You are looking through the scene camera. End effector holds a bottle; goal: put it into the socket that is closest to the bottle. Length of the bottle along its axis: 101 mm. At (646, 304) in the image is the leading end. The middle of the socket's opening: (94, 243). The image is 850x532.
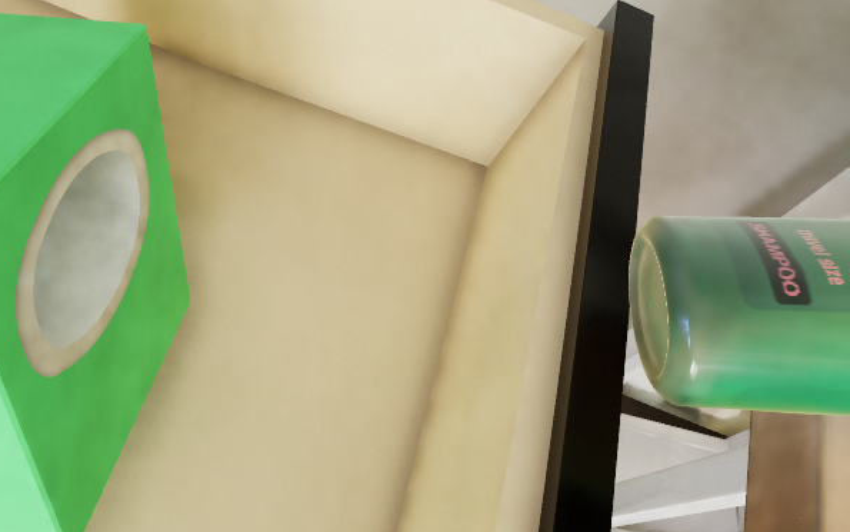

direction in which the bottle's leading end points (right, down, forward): [-1.00, -0.03, 0.08]
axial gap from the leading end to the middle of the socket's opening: 102 mm
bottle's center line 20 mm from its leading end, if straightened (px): (758, 314)
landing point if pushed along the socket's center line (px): (97, 256)
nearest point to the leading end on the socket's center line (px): (650, 291)
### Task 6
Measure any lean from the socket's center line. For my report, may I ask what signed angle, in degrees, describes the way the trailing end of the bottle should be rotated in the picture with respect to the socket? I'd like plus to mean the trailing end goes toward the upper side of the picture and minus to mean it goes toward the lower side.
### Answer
-3.1°
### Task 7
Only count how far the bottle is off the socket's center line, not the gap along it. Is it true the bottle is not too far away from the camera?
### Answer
No
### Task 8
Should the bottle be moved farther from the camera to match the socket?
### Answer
No
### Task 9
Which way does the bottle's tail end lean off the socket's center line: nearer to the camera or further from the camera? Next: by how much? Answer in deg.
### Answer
2.5° nearer
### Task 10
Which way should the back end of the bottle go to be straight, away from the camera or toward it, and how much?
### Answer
Away from the camera, 2.5 degrees.
